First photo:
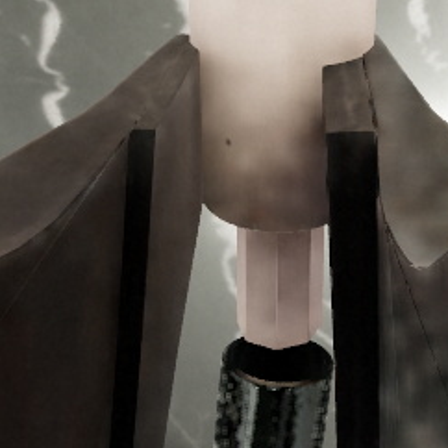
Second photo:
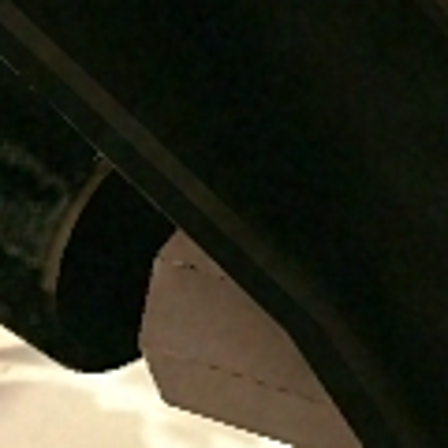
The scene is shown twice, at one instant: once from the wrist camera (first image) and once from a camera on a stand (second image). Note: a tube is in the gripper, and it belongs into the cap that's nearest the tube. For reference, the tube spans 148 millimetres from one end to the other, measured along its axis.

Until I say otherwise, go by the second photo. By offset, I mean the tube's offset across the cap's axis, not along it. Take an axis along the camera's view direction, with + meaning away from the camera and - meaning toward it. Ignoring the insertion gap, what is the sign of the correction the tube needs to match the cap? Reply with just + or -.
-
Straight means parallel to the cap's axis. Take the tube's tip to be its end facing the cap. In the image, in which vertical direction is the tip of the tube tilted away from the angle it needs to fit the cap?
Down
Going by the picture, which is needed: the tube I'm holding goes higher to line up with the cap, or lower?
higher
